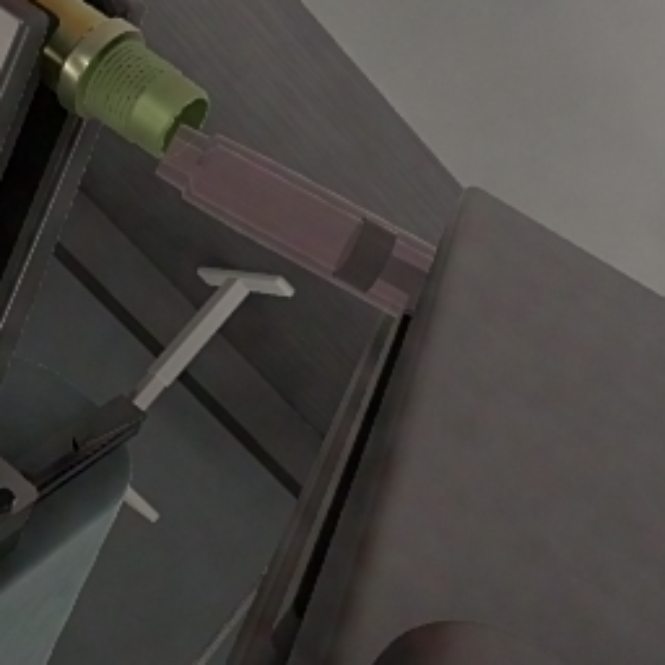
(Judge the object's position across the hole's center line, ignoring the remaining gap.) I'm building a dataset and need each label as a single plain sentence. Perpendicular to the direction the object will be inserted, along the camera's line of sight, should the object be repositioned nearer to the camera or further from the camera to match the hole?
It should be repositioned further from the camera.
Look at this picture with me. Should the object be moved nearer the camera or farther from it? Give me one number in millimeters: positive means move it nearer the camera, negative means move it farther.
-7 mm
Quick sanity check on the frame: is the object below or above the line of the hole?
Below
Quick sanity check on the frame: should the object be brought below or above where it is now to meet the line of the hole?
Above
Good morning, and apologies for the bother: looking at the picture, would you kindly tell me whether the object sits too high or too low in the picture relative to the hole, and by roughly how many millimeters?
Too low, by 3 mm
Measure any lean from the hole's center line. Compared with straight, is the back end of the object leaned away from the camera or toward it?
Away from the camera
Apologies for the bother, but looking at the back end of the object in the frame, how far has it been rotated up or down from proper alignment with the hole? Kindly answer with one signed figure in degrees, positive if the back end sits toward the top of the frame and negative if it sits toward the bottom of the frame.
+7°
